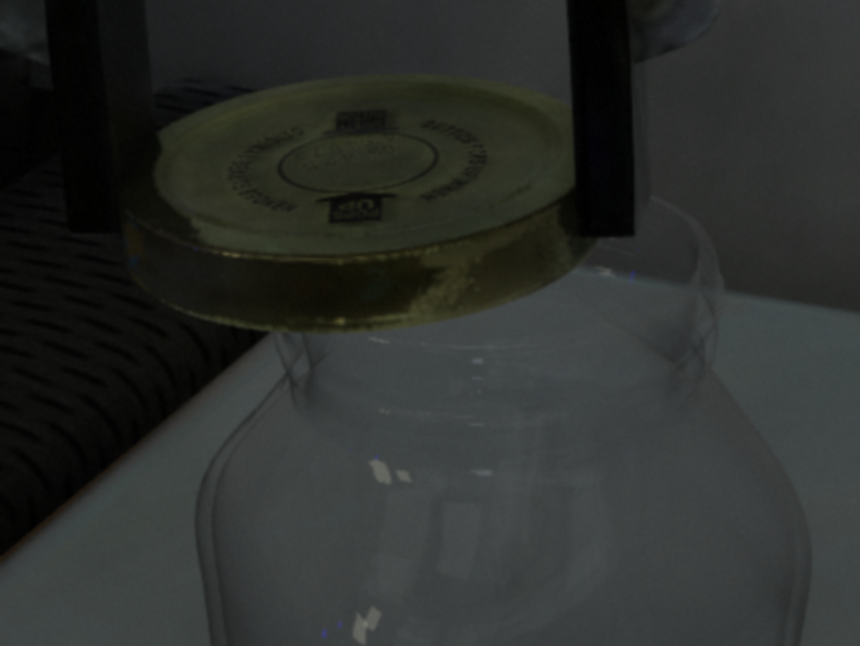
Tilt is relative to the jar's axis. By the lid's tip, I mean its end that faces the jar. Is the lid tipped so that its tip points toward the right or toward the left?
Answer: Its tip points toward the right.

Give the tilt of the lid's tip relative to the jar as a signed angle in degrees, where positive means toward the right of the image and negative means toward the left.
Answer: +3°

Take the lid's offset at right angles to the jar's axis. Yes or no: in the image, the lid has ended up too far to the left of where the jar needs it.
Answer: Yes

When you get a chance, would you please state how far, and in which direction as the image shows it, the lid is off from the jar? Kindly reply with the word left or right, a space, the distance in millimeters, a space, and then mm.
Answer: left 17.4 mm

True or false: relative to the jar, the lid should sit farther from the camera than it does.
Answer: True

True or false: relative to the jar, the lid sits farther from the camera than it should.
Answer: False

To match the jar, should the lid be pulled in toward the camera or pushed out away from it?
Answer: Pushed out
